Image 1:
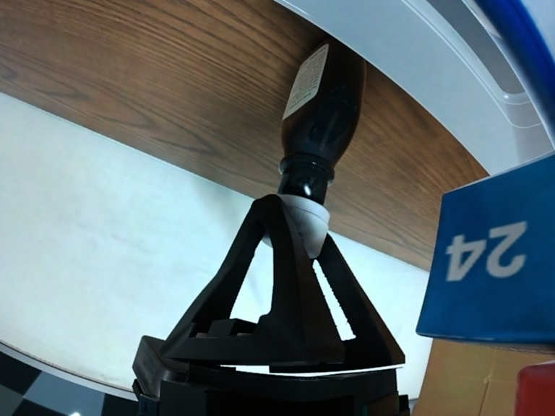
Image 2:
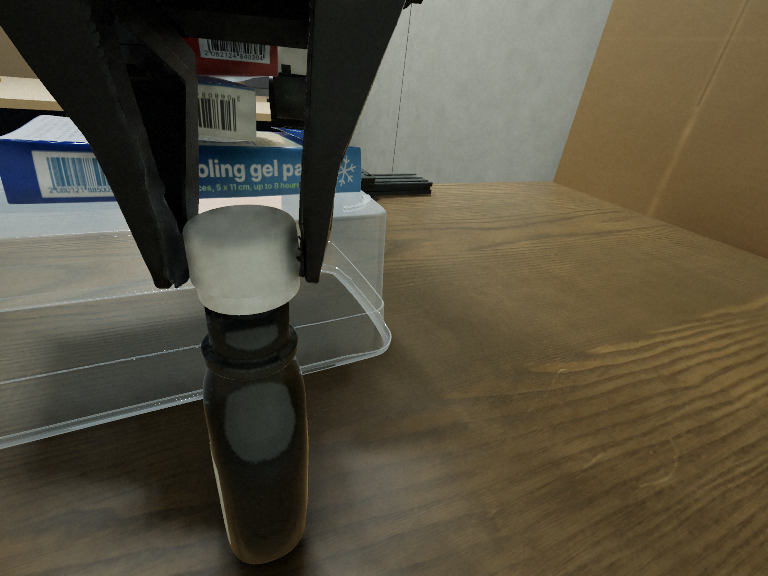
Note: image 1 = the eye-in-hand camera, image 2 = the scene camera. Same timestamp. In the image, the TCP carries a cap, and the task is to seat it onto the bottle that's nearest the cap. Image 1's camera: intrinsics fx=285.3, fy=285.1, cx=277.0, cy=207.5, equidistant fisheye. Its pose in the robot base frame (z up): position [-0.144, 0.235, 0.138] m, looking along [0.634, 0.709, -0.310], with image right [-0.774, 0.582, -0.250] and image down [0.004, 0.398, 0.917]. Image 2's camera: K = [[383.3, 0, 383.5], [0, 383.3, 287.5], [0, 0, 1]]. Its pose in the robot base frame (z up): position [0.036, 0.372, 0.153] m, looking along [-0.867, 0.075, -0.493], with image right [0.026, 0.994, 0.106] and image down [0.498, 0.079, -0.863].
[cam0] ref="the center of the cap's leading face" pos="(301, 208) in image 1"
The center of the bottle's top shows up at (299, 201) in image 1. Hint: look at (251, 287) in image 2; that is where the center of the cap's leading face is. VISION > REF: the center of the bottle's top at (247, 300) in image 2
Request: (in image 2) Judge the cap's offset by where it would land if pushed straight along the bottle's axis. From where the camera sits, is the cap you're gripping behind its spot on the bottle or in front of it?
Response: Behind

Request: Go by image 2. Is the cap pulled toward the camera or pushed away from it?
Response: pushed
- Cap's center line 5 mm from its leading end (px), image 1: (298, 217)
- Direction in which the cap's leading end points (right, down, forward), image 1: [0.31, -0.89, 0.33]

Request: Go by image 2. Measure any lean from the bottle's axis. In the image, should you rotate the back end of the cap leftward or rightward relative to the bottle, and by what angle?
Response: Rightward, 4°

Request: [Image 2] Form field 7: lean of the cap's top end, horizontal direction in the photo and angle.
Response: Left, 4°
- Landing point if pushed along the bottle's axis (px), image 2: (251, 297)
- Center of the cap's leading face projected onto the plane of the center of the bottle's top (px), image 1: (302, 201)

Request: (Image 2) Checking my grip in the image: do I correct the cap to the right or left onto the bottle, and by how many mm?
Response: Left, 1.1 mm
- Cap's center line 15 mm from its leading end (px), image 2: (243, 242)

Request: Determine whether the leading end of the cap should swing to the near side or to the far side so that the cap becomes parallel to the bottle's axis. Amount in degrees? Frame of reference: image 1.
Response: Near side, 2°
